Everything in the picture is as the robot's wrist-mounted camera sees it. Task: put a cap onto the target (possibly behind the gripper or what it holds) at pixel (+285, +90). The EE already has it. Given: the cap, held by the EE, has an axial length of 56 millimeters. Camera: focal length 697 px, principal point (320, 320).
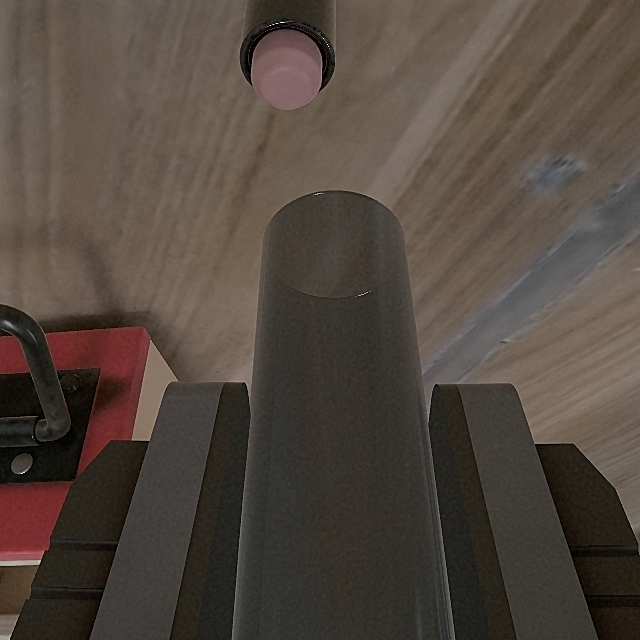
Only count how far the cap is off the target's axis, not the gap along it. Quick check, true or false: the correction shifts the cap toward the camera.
False

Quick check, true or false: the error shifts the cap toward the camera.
True

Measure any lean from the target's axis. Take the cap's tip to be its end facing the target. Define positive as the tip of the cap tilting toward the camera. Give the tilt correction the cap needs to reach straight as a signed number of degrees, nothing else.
10

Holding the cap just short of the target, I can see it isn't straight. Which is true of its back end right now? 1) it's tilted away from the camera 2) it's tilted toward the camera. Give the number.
2

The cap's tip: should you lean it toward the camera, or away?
toward

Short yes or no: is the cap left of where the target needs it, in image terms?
No

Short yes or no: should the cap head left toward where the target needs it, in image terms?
Yes

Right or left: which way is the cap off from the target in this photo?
It's off to the right.
